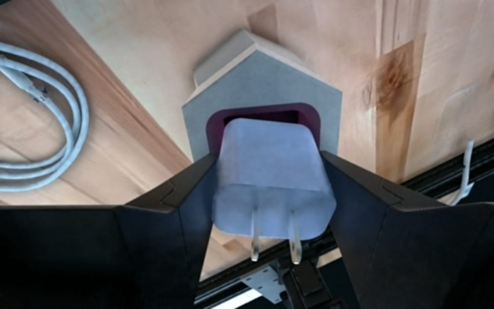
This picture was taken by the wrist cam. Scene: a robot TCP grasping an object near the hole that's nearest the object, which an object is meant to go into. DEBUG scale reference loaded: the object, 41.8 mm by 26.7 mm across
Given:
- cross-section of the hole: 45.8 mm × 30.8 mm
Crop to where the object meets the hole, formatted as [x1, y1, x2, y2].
[160, 49, 420, 309]
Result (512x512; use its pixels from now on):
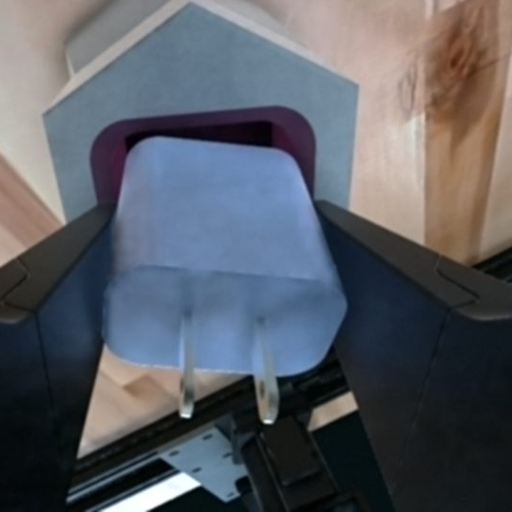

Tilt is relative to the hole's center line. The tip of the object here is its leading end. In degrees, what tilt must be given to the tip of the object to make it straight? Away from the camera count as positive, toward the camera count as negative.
+9°

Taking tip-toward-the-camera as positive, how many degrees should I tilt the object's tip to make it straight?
-9 degrees

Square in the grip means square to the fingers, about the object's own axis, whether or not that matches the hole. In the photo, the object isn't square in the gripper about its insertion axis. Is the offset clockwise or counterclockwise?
Clockwise

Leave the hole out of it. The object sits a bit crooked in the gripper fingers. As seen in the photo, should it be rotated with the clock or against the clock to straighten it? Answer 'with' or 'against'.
against

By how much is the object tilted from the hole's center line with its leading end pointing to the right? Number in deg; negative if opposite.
2

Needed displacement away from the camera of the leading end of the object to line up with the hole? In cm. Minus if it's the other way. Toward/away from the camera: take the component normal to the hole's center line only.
0.01

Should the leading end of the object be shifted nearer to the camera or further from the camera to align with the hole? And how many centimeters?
0.01 cm further

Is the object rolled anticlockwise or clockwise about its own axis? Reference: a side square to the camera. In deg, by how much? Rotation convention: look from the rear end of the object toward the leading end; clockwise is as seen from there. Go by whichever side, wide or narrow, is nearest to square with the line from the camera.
13° clockwise

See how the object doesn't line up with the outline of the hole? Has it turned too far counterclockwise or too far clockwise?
clockwise

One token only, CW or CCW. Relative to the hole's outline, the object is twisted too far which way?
CW
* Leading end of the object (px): [209, 189]
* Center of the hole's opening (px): [203, 184]
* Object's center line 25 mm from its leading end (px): [215, 258]
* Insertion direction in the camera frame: [0.01, -0.46, 0.89]
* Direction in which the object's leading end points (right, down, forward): [0.01, -0.60, 0.80]
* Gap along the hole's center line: 0.37 cm
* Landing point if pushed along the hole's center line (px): [208, 183]
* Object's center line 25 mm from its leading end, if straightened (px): [216, 242]
